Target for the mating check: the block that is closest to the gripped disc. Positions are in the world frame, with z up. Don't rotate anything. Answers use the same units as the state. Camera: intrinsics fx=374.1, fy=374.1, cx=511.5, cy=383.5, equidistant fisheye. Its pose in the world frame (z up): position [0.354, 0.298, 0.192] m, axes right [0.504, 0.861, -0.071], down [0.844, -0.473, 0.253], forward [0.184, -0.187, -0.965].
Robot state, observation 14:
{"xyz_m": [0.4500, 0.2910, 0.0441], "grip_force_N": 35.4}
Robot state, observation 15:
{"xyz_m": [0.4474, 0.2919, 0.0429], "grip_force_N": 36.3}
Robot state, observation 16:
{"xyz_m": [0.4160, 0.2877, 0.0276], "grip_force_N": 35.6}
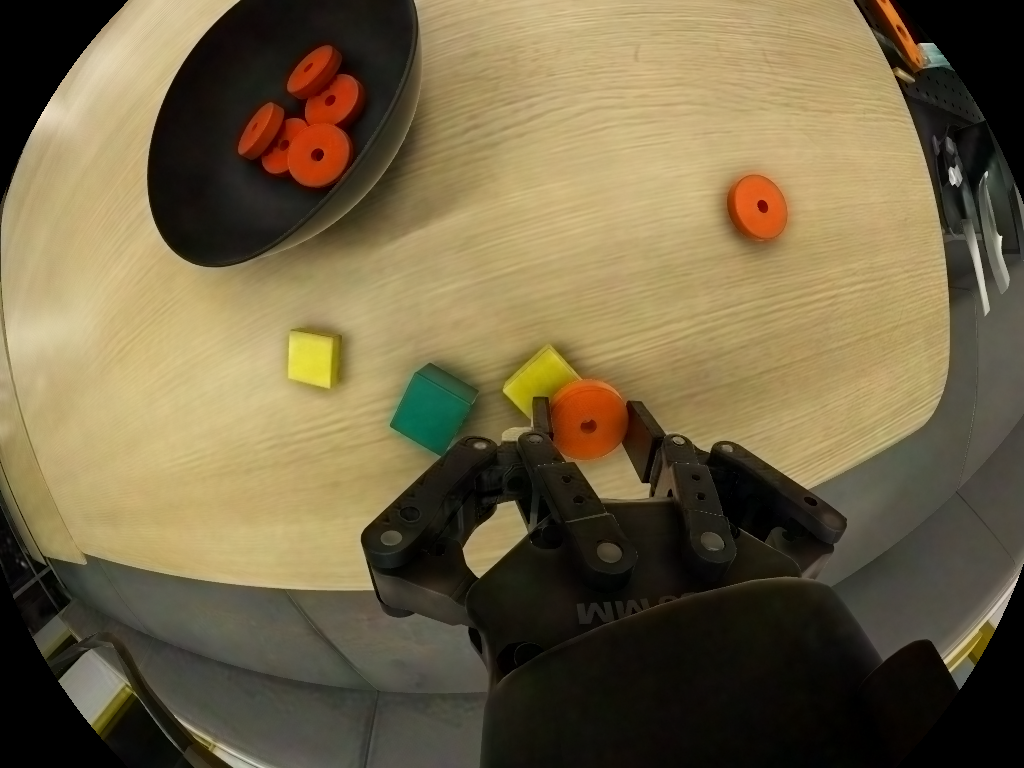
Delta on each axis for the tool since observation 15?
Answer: [-0.0314, -0.0042, -0.0153]
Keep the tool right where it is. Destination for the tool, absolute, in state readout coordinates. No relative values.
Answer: [0.4160, 0.2877, 0.0276]
